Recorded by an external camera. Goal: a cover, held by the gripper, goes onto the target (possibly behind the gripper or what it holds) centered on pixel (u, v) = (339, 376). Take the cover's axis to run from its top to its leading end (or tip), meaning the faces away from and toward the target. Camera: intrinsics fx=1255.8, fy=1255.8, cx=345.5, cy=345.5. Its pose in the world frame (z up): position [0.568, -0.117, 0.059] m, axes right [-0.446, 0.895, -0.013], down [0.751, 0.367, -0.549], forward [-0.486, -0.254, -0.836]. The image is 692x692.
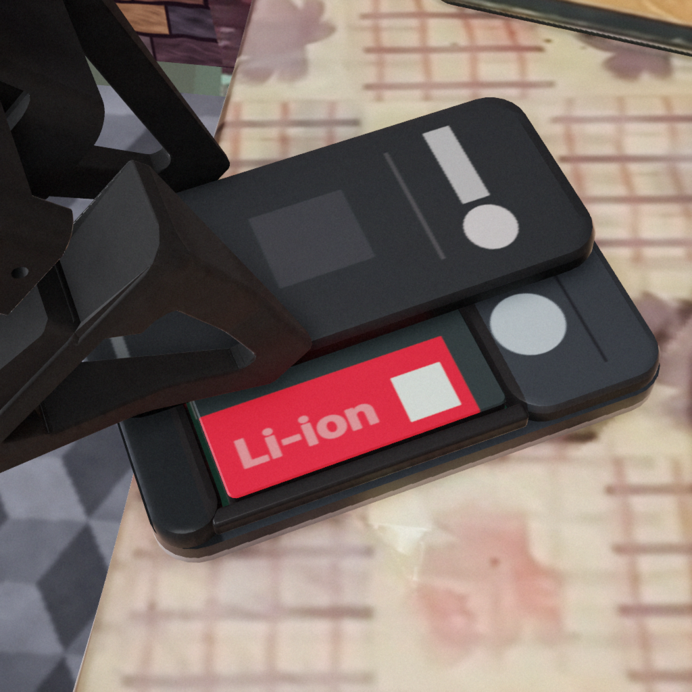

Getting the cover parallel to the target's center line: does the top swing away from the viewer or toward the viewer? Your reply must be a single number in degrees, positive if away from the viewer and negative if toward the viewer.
+0.5
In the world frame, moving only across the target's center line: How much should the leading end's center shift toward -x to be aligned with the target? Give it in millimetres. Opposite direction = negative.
-27.6
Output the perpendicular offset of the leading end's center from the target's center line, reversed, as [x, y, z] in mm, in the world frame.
[27.6, 17.6, 0.0]
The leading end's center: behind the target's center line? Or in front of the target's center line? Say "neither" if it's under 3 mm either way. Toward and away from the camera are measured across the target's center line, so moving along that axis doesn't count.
behind
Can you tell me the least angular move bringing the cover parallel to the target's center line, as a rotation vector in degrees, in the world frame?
[0, -1, 0]
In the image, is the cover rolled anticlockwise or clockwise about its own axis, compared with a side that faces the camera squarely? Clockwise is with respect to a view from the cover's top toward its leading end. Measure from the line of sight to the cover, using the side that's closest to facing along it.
anticlockwise
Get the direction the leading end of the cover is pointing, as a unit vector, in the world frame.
[-0.01, 0.00, -1.00]
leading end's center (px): [324, 252]
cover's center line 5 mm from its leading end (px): [324, 238]
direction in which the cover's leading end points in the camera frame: [0.02, 0.54, 0.84]
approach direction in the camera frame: [0.01, 0.55, 0.84]
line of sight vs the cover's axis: 37.1°
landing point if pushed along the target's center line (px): [325, 258]
